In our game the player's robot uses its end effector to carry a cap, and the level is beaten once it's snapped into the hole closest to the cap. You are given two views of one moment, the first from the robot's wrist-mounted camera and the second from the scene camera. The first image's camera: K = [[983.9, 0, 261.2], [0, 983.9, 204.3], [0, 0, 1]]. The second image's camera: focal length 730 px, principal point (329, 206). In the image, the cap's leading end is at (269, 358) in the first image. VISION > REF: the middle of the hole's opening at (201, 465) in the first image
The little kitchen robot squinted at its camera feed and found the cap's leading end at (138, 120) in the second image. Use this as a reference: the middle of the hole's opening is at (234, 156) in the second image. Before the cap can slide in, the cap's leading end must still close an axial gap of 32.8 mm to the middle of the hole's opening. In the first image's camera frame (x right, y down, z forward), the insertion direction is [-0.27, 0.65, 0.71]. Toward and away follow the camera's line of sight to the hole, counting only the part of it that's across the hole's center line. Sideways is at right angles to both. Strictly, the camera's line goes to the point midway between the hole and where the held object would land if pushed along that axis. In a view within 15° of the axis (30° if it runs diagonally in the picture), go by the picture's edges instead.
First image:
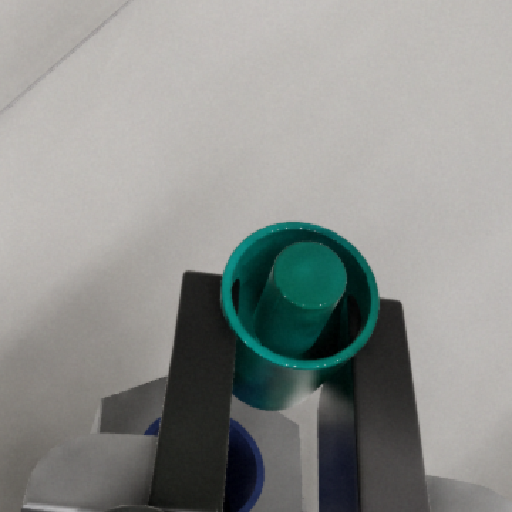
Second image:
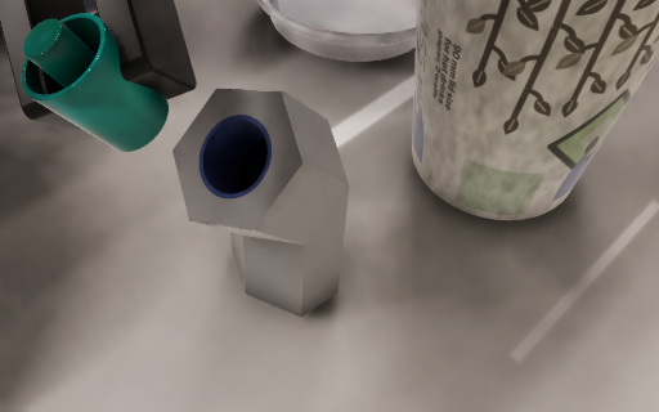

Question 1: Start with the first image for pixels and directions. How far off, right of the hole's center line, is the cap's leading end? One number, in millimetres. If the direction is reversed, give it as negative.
2
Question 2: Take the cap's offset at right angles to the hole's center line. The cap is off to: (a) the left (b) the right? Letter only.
b
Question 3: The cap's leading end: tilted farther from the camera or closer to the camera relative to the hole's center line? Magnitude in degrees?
farther, 14.9°
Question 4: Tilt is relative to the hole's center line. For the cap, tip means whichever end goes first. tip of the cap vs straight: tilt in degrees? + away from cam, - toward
+14.9°
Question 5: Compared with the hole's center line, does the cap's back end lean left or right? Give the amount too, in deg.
left, 0.7°
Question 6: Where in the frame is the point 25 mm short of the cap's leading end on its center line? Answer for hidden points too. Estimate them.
(305, 284)
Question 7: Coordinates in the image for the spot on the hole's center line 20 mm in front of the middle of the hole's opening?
(232, 401)
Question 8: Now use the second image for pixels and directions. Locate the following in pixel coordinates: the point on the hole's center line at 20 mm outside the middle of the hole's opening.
(184, 134)
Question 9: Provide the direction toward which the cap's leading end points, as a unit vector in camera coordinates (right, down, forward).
[0.40, 0.43, 0.81]
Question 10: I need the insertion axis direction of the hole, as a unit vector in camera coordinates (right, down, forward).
[0.44, 0.18, 0.88]
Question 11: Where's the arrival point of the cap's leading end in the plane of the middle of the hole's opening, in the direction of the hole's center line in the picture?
(227, 158)
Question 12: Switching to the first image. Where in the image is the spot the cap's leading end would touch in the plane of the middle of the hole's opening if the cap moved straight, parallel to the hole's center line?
(212, 468)
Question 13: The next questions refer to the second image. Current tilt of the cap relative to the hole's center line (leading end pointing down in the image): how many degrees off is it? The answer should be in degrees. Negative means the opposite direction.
14.1
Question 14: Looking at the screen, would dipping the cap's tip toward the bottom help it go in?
No
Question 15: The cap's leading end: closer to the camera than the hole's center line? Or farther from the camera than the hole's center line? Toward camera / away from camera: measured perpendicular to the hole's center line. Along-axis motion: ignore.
farther
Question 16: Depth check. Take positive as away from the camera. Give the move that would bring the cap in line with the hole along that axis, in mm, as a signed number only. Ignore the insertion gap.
-2
